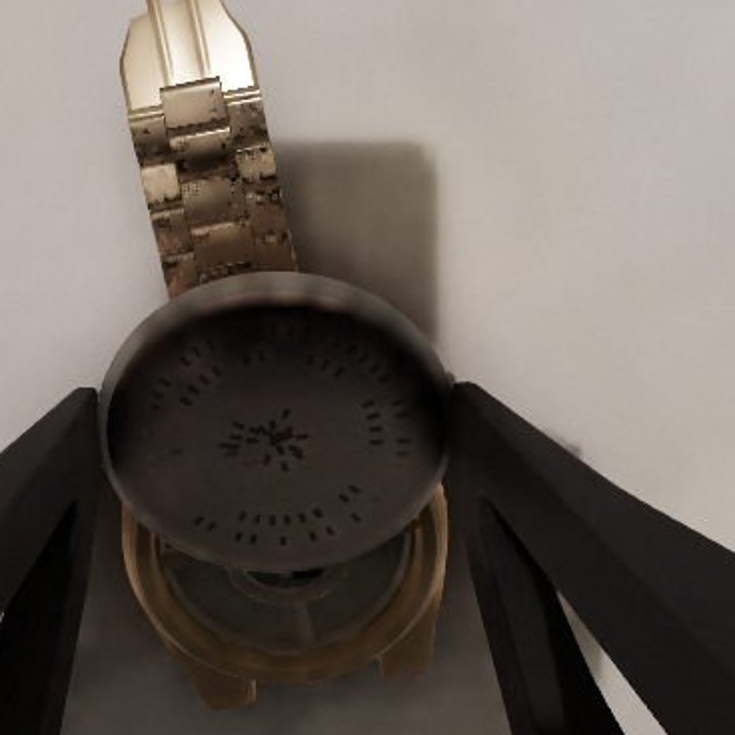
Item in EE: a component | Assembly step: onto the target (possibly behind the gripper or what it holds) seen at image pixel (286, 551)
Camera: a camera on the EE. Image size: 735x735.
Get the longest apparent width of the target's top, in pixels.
307 px
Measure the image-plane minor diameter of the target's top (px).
276 px
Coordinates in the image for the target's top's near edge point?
(274, 407)
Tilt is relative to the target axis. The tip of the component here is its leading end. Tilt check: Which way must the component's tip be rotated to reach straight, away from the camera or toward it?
The tip must be rotated 9° away from the camera.
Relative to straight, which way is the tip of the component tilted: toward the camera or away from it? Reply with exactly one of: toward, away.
toward
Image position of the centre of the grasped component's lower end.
(275, 428)
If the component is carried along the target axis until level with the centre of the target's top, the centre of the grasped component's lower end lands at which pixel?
(272, 393)
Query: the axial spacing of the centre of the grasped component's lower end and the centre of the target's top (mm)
9.9 mm
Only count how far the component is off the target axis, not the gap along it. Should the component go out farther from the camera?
Yes
